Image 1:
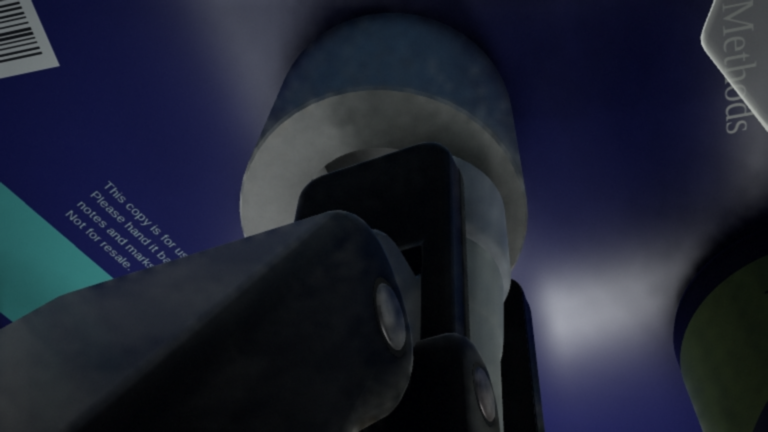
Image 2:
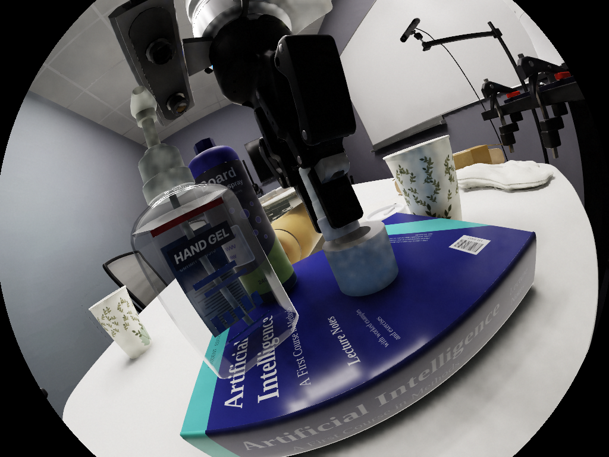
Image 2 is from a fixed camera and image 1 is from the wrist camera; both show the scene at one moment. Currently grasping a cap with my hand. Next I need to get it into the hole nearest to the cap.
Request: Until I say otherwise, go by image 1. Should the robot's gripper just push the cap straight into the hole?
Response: No. Swing the cap's tail end 10 degrees nearer to the camera, pivoting on its leading end. Move the cap 5.7 mm to the left and 4.3 mm further from the camera. Then guide it straight in.
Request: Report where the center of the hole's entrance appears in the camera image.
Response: (382, 222)
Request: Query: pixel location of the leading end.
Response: (420, 216)
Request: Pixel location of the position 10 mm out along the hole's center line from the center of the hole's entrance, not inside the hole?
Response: (377, 257)
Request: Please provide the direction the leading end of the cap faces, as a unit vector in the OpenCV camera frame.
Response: [0.04, -0.65, 0.76]
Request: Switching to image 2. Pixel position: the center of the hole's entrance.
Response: (352, 234)
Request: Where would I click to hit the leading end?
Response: (343, 233)
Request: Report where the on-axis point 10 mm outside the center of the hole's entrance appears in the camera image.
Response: (347, 221)
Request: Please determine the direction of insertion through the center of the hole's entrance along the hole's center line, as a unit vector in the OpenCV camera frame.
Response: [0.41, 0.90, 0.18]
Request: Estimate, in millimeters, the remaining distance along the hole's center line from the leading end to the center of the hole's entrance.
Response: 4.4 mm
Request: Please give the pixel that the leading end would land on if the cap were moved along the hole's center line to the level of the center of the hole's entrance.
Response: (345, 239)
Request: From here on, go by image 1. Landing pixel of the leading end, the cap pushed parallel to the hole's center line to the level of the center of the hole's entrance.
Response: (421, 201)
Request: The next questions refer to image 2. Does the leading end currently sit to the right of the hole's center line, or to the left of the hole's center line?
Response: Left
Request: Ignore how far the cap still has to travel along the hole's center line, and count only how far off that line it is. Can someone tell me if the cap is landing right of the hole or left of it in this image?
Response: It's landing left of it.
